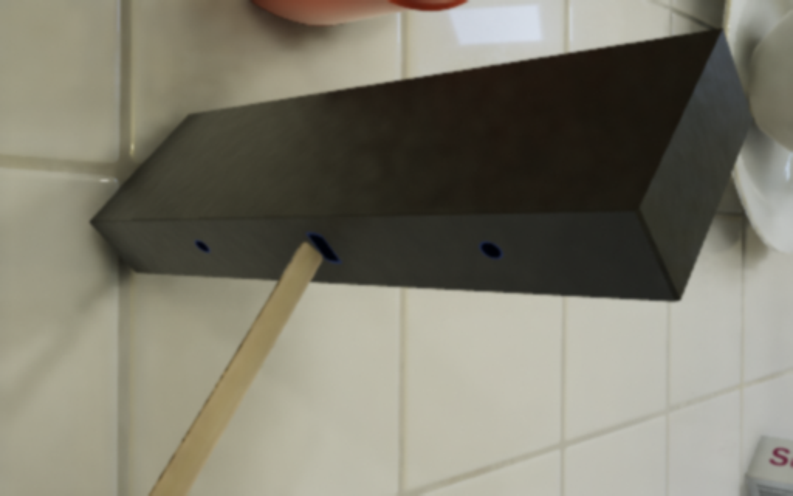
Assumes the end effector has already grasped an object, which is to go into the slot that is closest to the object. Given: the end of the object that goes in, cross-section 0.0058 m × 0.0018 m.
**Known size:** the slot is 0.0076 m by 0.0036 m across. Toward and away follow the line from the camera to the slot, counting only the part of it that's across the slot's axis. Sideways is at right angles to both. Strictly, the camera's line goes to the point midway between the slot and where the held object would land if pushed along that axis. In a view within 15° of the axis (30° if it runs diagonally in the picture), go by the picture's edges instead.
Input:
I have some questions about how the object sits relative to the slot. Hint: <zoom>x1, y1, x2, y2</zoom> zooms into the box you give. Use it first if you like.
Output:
<zoom>170, 180, 370, 380</zoom>
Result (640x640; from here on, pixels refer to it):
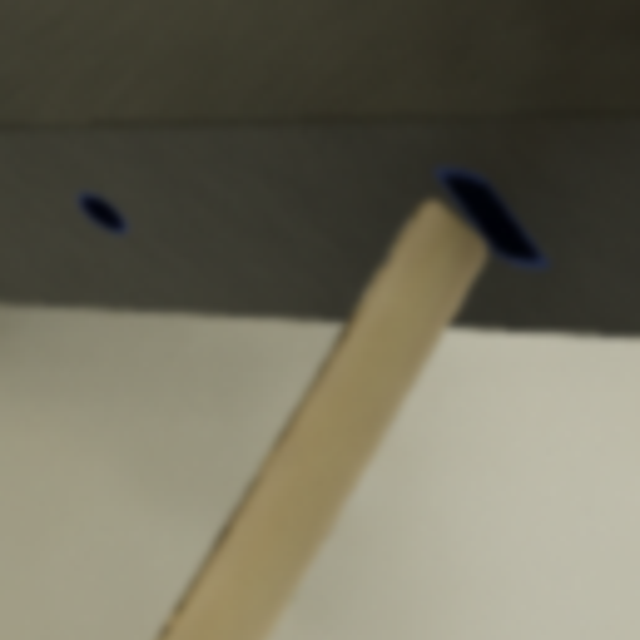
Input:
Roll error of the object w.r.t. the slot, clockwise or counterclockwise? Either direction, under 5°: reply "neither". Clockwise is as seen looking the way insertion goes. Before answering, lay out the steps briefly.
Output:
Across its leading end, its midline runs from [423, 196] to [488, 251]
Matched to the slot, that would run from [433, 193] to [479, 254]
So it's rolled about 20° counterclockwise
Answer: Counterclockwise
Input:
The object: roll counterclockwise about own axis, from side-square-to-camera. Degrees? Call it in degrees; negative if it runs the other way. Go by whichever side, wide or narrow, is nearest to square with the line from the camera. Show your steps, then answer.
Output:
Across its leading end, its midline runs from [423, 196] to [488, 251]
Square to the camera, that would run from [418, 201] to [493, 247]
So it's rolled about 16° clockwise
Answer: -16
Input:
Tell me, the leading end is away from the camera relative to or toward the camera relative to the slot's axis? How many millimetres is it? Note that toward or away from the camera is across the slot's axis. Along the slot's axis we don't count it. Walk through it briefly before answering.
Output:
Leading end at [456, 224], slot at [491, 218]
Gap along the axis ≈ 2.6 mm
Pushed straight in, it lands at [477, 194]
Its miss has a component of 11.8 px toward the camera
Scale that way ≈ 7.67 px/mm
Offset = 11.8 / 7.67 = 1.5 mm
Answer: 1.5 mm toward
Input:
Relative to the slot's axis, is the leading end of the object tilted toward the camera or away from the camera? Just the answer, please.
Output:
Away
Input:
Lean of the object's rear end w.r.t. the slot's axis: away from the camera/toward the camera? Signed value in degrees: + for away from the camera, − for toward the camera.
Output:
-5
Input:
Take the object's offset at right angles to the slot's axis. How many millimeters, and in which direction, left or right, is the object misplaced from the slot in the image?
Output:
1.6 mm, left
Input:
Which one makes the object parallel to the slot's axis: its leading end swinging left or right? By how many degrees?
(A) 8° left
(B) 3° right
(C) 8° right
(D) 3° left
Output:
B
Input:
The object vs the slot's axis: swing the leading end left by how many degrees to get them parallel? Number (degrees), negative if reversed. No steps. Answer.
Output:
-3
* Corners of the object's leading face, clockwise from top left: [418, 199], [429, 193], [493, 248], [482, 254]
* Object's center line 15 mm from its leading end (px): [340, 409]
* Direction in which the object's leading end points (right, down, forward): [0.39, -0.71, 0.58]
